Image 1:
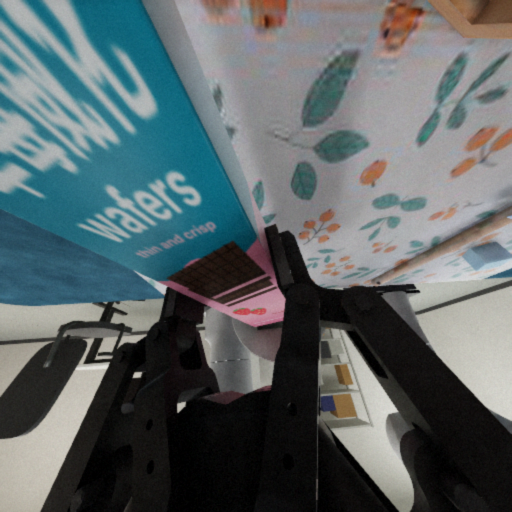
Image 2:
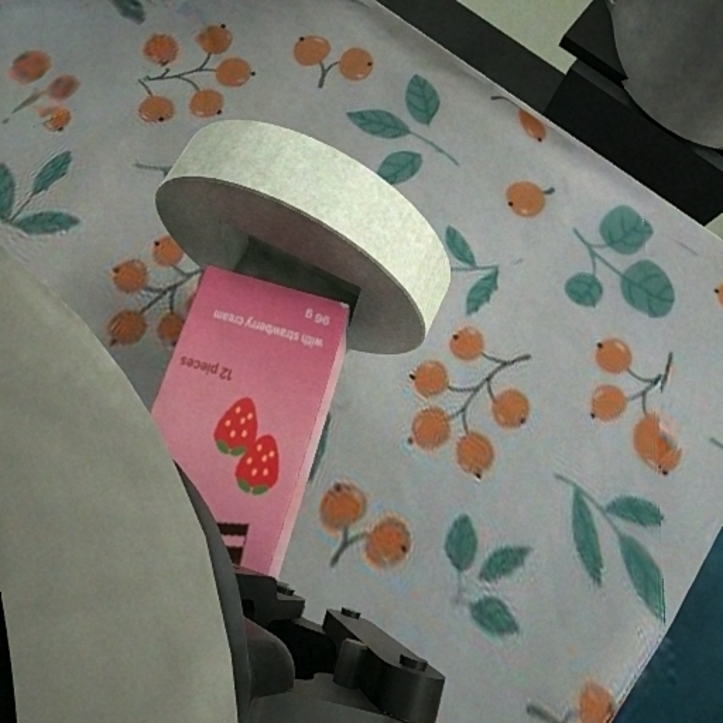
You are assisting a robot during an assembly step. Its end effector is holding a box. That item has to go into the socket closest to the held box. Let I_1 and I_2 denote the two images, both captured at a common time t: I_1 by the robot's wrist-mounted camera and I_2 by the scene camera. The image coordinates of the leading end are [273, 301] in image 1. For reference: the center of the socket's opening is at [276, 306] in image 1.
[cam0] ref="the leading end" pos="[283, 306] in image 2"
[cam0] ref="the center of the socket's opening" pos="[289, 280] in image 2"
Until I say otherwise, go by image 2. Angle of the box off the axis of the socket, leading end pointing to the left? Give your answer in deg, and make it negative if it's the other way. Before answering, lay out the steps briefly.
Leading end at [283, 306]
50 mm back along its center line: [239, 434]
If it were straight, that would be at [217, 426]
The difference has a component of 22.5 px to the right
At about 2.9 px/mm, that's 22.5 / 2.9 = 7.8 mm
Its rear end leans asin(7.8 / 50) = 9° that way, so its leading end points to the left
=> 9
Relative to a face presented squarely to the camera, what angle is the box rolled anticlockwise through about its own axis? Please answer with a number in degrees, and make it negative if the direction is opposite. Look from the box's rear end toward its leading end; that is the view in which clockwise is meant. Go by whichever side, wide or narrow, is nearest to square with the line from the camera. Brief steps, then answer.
Across its leading end, its midline runs from [217, 288] to [349, 325]
Square to the camera, that would run from [216, 283] to [348, 329]
So it's rolled about 12° anticlockwise
=> 12
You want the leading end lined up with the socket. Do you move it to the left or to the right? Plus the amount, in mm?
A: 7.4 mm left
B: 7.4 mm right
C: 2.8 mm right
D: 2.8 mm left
D
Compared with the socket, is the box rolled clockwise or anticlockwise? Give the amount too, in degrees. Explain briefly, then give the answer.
Across its leading end, its midline runs from [217, 288] to [349, 325]
Matched to the socket, that would run from [217, 286] to [349, 327]
So it's rolled about 5° anticlockwise
=> anticlockwise, 5 degrees
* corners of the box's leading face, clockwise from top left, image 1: [250, 289], [290, 277], [302, 316], [254, 327]
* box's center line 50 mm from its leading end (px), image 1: [259, 285]
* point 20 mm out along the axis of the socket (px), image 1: [275, 300]
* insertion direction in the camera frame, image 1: [0.19, 0.54, 0.82]
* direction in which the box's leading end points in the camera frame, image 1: [0.34, 0.51, 0.79]
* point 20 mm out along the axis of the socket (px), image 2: [264, 325]
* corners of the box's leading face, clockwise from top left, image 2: [205, 261], [351, 302], [348, 344], [228, 310]
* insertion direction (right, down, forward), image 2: [0.42, -0.86, 0.29]
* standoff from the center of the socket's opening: 9.3 mm
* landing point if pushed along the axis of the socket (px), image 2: [294, 286]
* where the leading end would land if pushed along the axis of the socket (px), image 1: [274, 303]
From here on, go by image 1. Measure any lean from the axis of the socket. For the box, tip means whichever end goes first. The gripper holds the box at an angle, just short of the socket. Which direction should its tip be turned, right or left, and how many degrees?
Left, 9 degrees
